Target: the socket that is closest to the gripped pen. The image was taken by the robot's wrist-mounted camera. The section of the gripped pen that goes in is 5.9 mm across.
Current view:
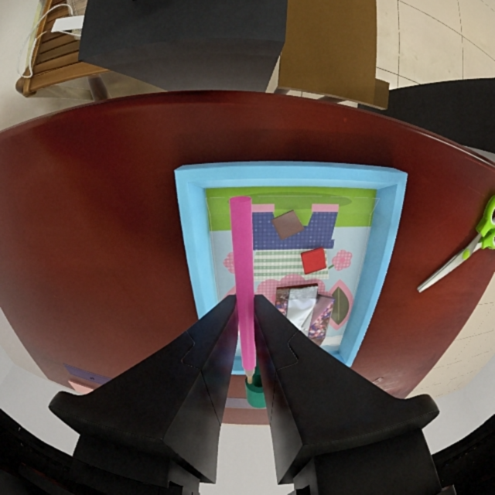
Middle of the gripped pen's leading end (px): (250, 382)
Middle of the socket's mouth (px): (259, 380)
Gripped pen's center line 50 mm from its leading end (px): (246, 326)
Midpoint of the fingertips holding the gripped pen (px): (247, 300)
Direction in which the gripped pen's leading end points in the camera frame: [0.04, 0.88, 0.47]
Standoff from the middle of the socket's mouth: 0.7 mm
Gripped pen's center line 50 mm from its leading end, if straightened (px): (246, 326)
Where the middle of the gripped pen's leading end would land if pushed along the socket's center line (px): (250, 382)
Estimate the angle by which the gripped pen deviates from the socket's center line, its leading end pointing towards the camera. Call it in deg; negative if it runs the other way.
0
